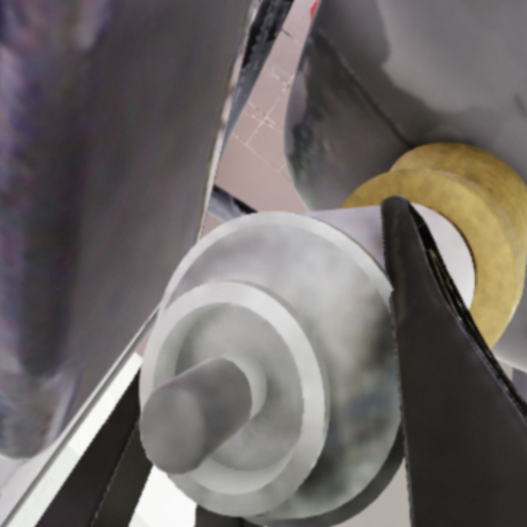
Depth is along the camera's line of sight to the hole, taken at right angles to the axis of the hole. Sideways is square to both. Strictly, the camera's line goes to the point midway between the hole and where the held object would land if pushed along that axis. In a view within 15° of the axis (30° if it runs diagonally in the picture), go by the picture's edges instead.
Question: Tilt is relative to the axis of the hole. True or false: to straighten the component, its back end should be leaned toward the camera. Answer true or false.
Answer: false

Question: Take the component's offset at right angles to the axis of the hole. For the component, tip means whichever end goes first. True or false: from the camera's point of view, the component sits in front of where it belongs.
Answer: True

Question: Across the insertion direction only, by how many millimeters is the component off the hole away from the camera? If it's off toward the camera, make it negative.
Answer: -4.1 mm
